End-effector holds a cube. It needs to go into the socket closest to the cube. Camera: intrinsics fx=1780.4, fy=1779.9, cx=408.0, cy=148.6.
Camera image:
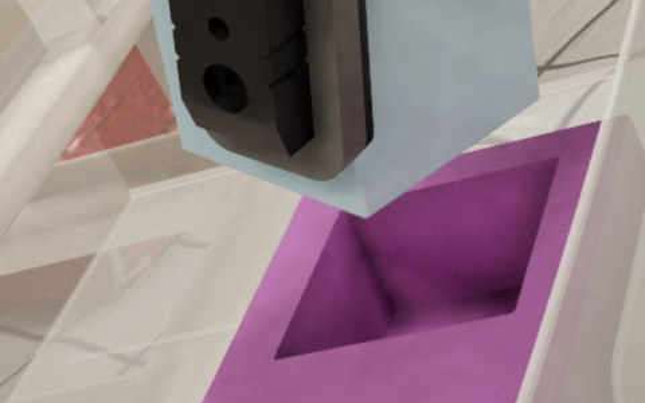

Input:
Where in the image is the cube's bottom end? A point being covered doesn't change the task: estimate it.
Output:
[361, 125]

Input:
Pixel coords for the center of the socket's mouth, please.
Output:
[420, 255]

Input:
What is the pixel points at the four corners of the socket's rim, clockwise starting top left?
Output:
[341, 207], [560, 156], [514, 312], [272, 360]

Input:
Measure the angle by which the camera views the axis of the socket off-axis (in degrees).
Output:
61°

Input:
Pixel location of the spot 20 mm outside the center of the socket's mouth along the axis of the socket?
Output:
[362, 141]

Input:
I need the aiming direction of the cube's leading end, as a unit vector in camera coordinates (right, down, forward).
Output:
[0.13, 0.86, 0.49]

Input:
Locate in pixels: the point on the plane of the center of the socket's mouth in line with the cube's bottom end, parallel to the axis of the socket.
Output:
[428, 257]

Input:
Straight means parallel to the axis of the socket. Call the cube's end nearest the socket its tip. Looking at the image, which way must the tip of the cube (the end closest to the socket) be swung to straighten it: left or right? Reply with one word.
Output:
right

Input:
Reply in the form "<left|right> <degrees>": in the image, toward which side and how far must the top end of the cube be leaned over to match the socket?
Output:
left 15

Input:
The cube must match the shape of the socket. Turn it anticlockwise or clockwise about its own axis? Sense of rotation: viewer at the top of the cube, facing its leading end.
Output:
Anticlockwise

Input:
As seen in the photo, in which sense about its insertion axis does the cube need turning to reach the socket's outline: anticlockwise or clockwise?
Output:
anticlockwise

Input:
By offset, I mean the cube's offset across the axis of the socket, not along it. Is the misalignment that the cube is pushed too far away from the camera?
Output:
No

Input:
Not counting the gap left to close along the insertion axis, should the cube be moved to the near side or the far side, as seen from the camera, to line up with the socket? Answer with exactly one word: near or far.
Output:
far

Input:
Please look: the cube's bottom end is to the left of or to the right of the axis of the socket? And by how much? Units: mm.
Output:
Right, 1 mm

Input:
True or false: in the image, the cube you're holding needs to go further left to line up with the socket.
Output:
True

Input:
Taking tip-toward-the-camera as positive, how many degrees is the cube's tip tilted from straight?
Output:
-5 degrees

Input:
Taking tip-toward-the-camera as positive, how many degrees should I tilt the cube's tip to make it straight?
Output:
5 degrees
